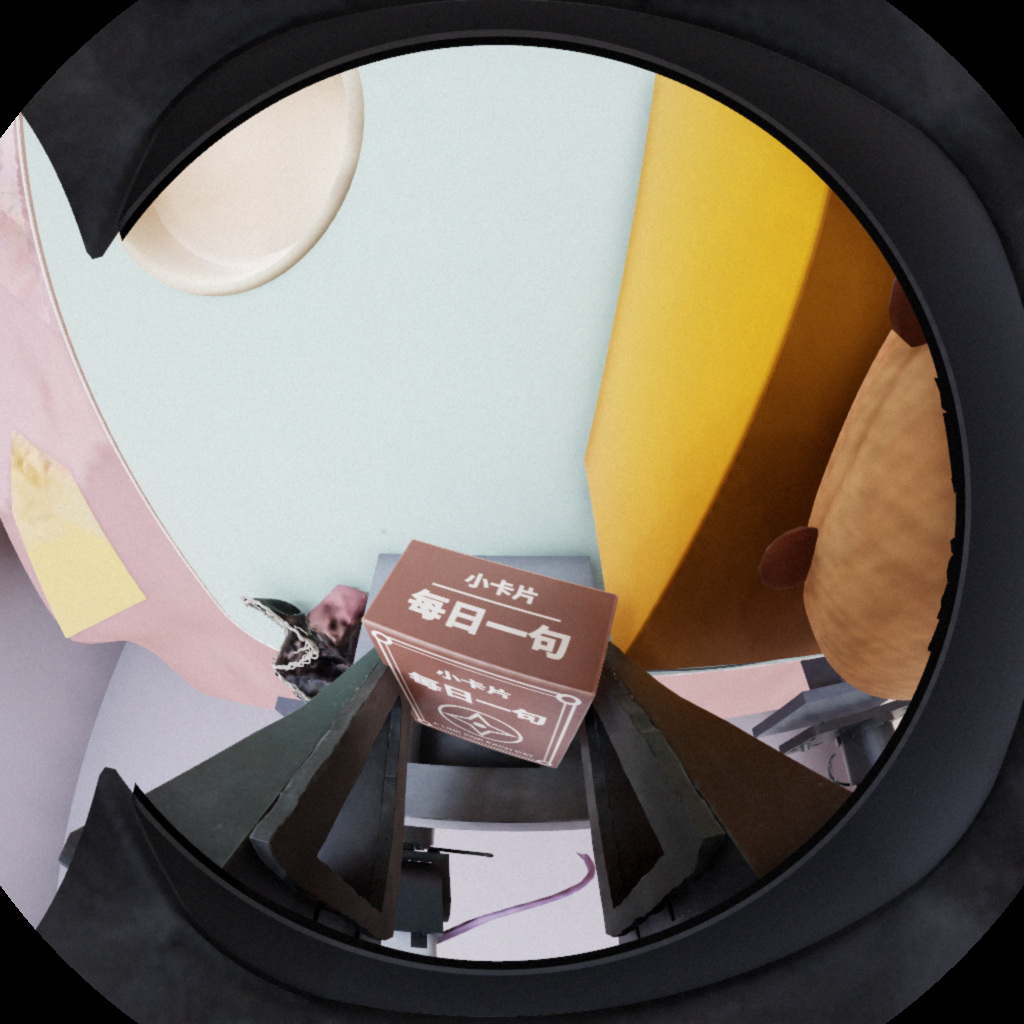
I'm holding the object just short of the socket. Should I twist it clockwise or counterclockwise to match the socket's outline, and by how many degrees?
Counterclockwise, 18 degrees.
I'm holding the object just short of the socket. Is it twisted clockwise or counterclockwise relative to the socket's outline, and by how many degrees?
Clockwise, 18 degrees.
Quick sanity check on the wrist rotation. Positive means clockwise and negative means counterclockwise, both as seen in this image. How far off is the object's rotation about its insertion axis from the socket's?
18°
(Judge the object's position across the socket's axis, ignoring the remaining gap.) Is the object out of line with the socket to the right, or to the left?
right
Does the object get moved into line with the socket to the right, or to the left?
left
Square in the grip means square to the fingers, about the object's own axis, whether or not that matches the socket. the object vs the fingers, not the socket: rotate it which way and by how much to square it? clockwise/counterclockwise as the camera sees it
counterclockwise, 21°
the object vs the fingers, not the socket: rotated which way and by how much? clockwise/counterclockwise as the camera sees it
clockwise, 21°
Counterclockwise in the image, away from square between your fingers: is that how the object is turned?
No
